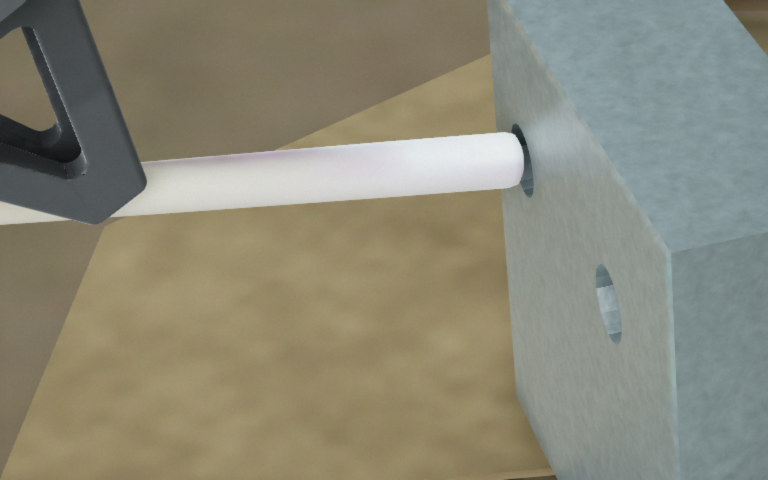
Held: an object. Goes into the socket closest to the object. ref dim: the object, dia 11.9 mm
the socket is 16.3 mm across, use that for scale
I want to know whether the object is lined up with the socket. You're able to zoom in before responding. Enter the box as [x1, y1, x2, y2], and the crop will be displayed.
[350, 30, 590, 270]
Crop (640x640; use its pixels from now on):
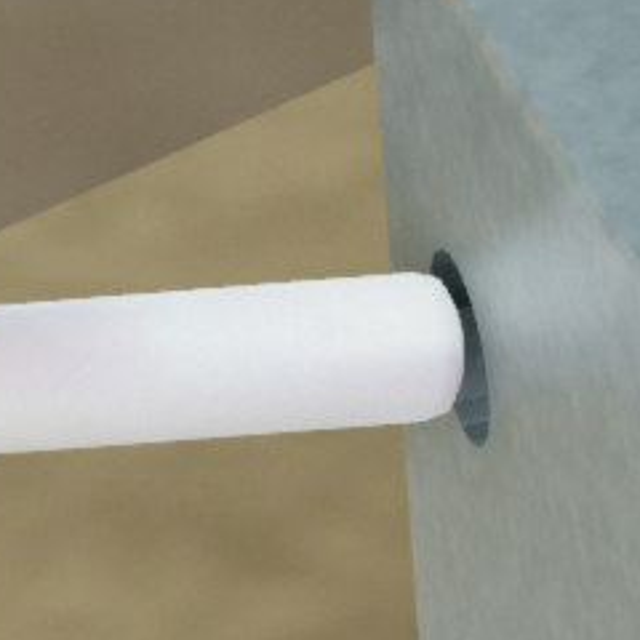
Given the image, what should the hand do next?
Tilt the object's rear end 7° toward the bottom of the picture and 6° further from the camera, pivoting on its leading end. Move the object 0.18 cm further from the camera. Then slide it straight in.
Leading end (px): (446, 344)
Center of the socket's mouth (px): (459, 348)
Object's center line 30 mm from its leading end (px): (87, 373)
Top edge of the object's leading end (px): (440, 273)
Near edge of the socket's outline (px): (481, 343)
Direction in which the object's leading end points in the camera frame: [0.96, -0.08, 0.27]
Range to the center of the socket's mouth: 63.8 cm
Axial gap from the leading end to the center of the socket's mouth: 0.14 cm
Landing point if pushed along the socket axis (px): (463, 341)
